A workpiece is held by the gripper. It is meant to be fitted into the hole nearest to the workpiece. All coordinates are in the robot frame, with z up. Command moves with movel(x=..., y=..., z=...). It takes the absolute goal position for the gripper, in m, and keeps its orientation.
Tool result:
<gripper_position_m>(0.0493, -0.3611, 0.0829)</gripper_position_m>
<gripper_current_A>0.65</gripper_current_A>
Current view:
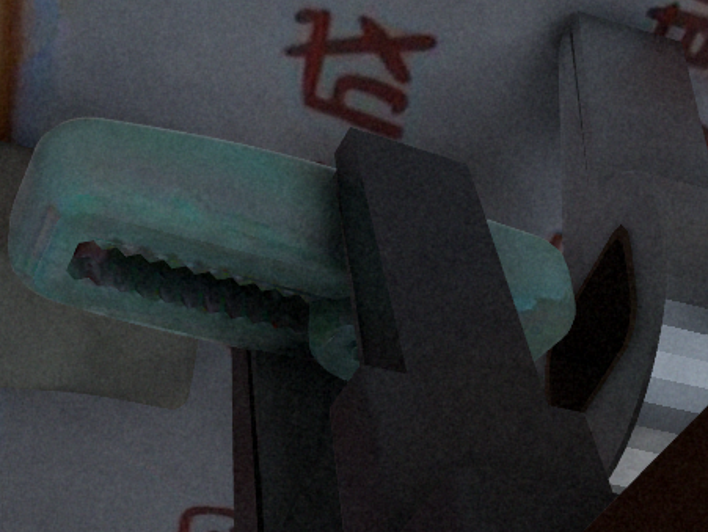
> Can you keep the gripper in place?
movel(x=0.0493, y=-0.3611, z=0.0829)
